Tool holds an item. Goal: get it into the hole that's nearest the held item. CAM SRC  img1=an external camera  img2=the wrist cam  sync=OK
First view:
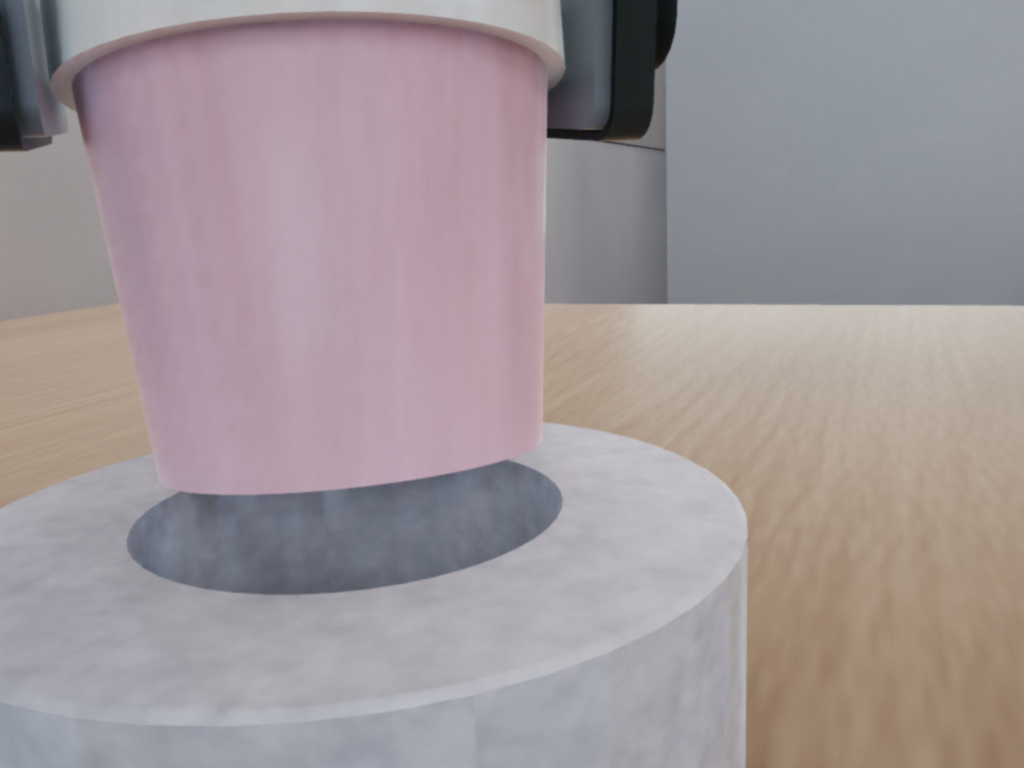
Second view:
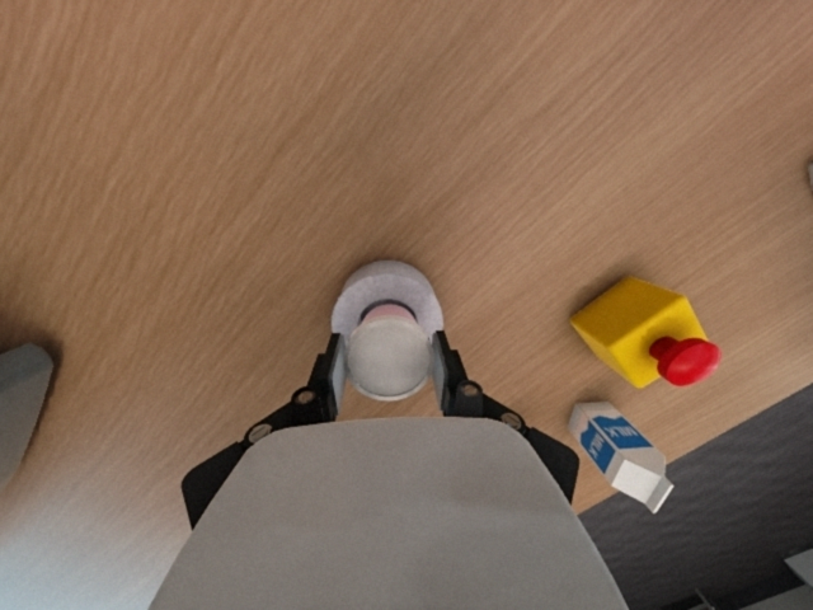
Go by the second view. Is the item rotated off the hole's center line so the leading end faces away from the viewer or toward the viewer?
Away
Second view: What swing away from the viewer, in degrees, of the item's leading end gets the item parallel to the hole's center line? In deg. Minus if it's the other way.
-7
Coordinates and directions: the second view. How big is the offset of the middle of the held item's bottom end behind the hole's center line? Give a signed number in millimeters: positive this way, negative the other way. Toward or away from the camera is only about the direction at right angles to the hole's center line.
-0.1
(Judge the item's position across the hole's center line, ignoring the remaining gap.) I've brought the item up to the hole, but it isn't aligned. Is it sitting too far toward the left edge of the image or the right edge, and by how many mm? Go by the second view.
The right edge, 1.0 mm
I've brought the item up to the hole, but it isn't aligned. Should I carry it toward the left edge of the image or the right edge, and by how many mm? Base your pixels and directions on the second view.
The left edge, 1.0 mm
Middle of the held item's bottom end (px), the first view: [357, 454]
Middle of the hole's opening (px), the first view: [352, 505]
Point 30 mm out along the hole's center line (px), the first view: [332, 252]
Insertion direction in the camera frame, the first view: [0.04, 0.98, 0.20]
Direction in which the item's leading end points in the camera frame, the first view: [0.08, 0.99, 0.08]
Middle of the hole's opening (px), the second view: [388, 327]
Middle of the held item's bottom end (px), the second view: [389, 330]
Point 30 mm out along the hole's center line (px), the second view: [388, 347]
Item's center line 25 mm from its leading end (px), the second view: [389, 344]
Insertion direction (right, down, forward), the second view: [-0.06, -0.41, 0.91]
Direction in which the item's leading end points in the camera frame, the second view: [-0.06, -0.29, 0.95]
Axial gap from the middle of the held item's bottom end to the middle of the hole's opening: 6.2 mm
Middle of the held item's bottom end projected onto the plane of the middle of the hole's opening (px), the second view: [389, 326]
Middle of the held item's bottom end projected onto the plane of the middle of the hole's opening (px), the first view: [360, 504]
